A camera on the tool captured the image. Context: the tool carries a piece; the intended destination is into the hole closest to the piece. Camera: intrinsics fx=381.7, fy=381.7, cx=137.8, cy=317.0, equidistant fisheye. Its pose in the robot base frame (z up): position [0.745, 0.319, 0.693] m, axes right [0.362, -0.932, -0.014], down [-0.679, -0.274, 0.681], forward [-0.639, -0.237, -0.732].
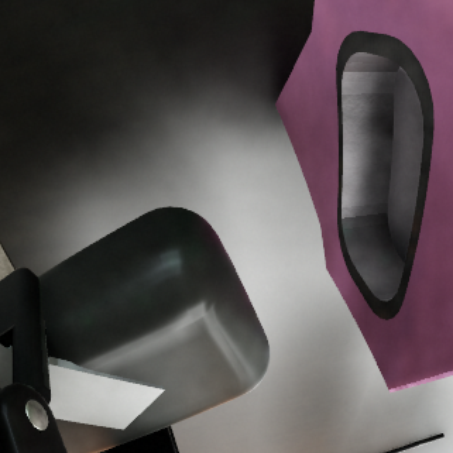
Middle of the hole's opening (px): (374, 180)
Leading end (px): (244, 289)
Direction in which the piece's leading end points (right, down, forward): [0.86, -0.44, -0.26]
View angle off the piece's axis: 89°
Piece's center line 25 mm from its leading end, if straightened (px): (147, 305)
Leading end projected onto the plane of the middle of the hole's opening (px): (365, 269)
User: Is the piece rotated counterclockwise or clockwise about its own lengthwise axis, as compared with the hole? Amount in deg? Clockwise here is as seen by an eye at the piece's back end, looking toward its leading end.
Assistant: 6° clockwise
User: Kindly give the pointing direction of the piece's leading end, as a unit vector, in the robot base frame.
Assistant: [0.78, -0.62, -0.12]
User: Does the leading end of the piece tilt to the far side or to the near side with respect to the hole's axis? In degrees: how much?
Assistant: 4° to the near side
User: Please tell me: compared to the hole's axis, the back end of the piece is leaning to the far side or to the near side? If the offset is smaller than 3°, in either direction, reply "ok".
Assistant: Far side
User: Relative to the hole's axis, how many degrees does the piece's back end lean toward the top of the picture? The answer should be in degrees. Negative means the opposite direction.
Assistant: -17
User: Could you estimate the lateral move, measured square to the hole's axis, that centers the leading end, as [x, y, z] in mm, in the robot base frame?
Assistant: [20.3, 14.2, -1.0]
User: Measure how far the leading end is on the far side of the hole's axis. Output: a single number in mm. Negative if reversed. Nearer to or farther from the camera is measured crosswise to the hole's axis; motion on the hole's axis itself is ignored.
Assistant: 13.1
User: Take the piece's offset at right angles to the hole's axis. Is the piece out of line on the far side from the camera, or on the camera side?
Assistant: On the far side from the camera, 13.1 mm.
